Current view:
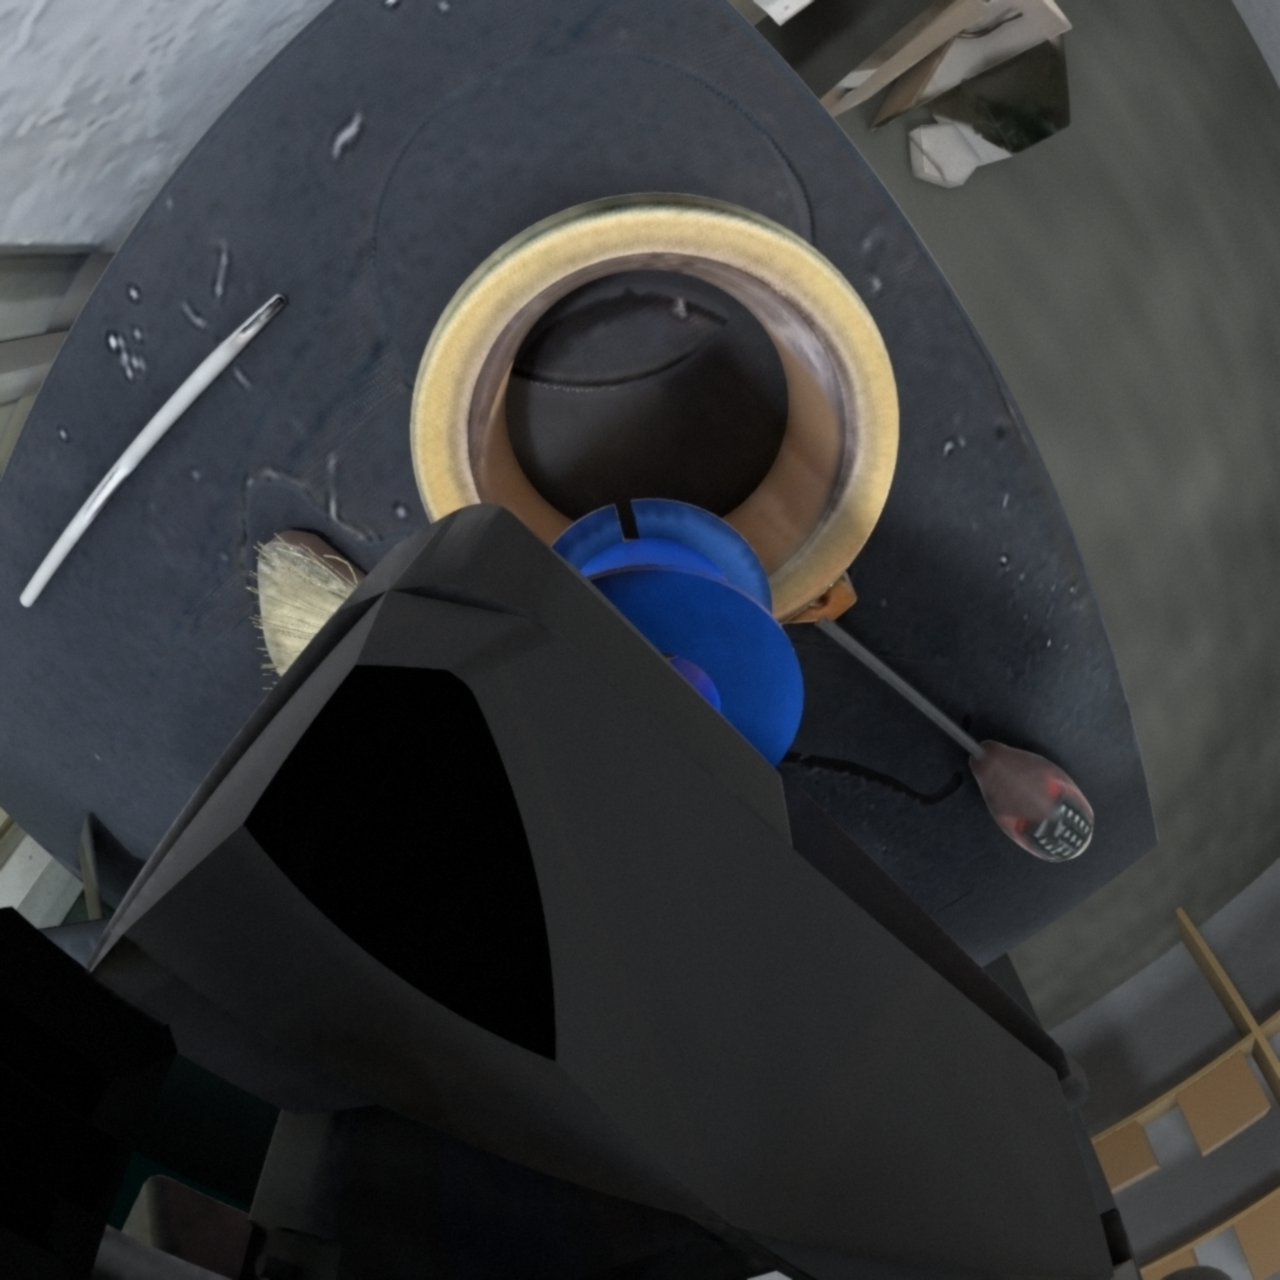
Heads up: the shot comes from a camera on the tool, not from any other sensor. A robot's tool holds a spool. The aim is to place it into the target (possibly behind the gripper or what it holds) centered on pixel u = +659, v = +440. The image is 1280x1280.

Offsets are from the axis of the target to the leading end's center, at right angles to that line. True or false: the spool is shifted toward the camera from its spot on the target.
False
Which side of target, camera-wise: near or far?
Far.
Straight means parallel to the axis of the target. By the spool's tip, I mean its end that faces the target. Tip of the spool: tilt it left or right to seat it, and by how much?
Left by 3°
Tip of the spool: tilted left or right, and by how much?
Right by 3°
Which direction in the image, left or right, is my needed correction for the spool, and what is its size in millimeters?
Right, 8.3 mm
